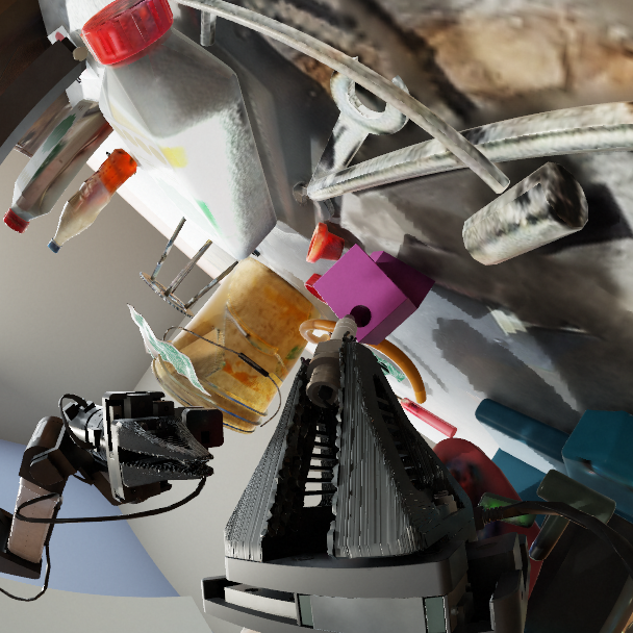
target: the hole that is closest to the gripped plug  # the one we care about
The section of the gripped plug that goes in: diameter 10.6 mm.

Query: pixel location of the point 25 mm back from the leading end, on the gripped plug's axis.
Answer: [340, 346]

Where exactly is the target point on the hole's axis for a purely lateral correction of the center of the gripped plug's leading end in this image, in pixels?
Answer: [354, 313]

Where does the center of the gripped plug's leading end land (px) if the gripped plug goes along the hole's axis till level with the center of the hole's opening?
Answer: [355, 321]

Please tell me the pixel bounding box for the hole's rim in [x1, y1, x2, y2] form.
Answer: [349, 304, 371, 327]

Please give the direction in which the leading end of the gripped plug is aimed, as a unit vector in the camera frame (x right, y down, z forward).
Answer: [0.23, -0.45, 0.86]

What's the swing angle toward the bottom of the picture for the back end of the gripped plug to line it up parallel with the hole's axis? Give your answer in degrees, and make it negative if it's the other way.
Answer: -29

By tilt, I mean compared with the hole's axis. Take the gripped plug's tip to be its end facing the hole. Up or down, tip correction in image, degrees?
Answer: Down 29°

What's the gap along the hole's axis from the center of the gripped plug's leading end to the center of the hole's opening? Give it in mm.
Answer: 10.7 mm

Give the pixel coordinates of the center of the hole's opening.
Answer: [360, 316]

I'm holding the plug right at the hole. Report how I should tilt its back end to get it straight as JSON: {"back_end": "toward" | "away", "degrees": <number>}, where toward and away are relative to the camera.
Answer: {"back_end": "away", "degrees": 22}

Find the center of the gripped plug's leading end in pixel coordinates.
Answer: [349, 318]

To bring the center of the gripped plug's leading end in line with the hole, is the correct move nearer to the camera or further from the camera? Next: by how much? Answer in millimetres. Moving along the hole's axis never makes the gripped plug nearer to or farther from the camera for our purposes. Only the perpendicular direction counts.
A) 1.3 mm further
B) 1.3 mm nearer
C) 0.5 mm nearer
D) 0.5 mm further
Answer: B

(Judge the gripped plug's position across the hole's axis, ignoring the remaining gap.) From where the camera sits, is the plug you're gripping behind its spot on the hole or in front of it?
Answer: Behind

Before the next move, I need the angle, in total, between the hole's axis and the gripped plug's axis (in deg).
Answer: 36 deg
